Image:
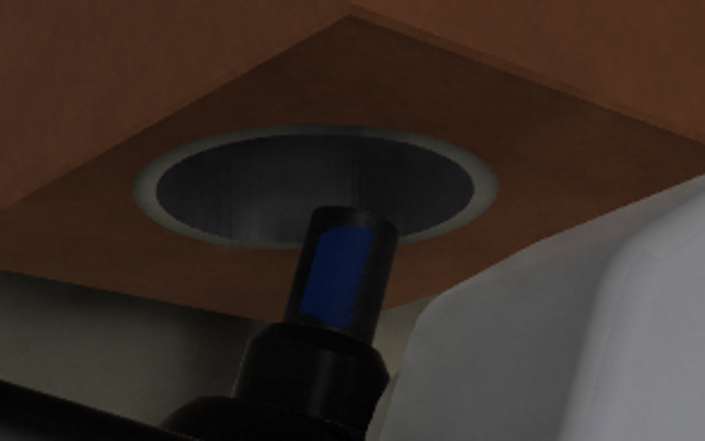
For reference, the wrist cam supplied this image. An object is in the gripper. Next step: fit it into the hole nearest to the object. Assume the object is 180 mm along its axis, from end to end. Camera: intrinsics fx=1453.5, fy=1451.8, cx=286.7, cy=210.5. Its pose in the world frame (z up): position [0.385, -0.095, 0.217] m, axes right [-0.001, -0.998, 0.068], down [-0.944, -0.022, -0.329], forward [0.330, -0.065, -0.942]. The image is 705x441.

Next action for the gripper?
Tilt the object's tail end 15.2° to the right, pivoting on its leading end. Shift the object 4.8 mm to the left. Then guide it straight in.
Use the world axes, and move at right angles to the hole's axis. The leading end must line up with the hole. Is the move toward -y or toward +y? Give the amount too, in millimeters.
+y, 4.8 mm
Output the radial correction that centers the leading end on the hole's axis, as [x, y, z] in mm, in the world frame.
[0.0, 4.8, -0.1]
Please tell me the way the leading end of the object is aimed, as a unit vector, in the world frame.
[0.96, -0.26, 0.05]
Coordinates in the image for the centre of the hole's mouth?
(314, 196)
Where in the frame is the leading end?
(356, 221)
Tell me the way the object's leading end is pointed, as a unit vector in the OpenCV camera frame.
[0.26, -0.92, 0.28]
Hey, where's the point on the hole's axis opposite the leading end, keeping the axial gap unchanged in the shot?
(314, 220)
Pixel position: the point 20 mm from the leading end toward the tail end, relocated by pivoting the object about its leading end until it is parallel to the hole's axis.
(359, 395)
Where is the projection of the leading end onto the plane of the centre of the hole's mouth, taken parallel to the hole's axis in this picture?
(356, 196)
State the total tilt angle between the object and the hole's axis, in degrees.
15.3°
